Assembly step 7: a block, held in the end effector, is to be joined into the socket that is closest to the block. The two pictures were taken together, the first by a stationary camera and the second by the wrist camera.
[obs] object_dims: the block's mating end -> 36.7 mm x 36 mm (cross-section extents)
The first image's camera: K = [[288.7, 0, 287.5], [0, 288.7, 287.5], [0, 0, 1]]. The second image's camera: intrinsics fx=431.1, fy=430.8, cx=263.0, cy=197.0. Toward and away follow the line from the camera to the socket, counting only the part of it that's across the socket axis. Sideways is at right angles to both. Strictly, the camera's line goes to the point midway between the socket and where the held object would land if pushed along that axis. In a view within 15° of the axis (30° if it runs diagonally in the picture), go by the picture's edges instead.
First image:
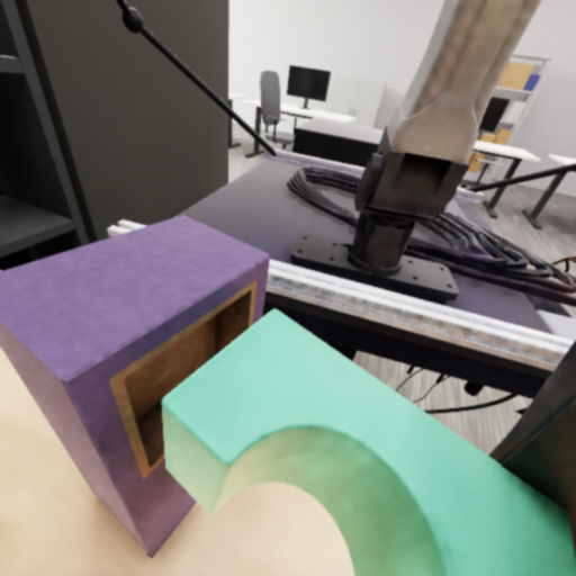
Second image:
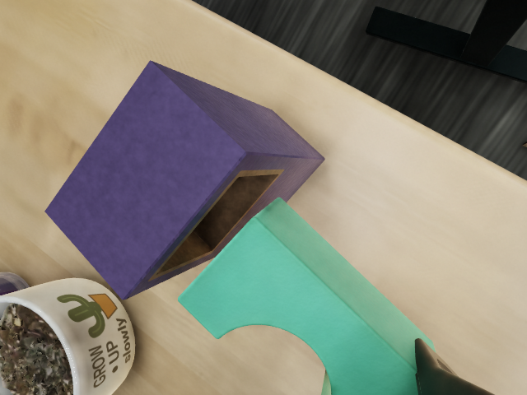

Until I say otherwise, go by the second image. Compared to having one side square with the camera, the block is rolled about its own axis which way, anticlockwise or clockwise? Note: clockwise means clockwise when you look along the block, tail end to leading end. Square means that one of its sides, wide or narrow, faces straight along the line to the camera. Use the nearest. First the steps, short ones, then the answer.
Across its leading end, its midline runs from [197, 279] to [267, 204]
Square to the camera, that would run from [192, 284] to [269, 203]
So it's rolled about 24° anticlockwise
Final answer: Anticlockwise

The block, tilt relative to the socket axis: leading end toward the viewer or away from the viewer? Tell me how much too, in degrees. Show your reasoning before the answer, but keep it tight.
If it were straight, the block would be seen about 81° from end-on
It's seen about 88° from end-on
Its tail end leans 88 - 81 = 7° away from the viewer, so its leading end points toward the viewer
Final answer: 7° toward

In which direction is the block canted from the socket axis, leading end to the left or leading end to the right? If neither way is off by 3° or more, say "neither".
neither

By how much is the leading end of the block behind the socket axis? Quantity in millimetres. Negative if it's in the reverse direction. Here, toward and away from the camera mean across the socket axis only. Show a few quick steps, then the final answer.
The second image: leading end at [231, 243], socket at [223, 219]
The first image: leading end at [220, 385], socket at [202, 375]
Let g be the gap along the axis, d the offset away from the second image's camera, and s the offset to the right in the second image
s ≈ -3.5 mm
In the second image it looks 7.5 mm out along the axis: 0.98 g + 0.22 d = 7.5
In the first image it looks -0.6 mm across the axis (down is positive): 0.76 d - 0.65 s = -0.6
Solving: g = 8.5 mm, d = -3.8 mm
Final answer: -3.8

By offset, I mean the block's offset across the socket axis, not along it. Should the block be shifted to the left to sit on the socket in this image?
No

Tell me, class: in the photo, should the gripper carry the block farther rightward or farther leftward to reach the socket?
It should carry it farther rightward.
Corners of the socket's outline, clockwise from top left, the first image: [123, 379], [251, 289], [244, 373], [149, 468]
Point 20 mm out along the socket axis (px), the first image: [256, 414]
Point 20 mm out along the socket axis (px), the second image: [264, 261]
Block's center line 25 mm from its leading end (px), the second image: [286, 296]
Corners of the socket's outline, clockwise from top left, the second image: [238, 176], [279, 174], [212, 250], [155, 274]
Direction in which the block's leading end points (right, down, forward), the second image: [-0.72, -0.69, 0.06]
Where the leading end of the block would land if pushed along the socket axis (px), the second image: [214, 225]
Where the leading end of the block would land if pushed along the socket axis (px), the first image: [197, 368]
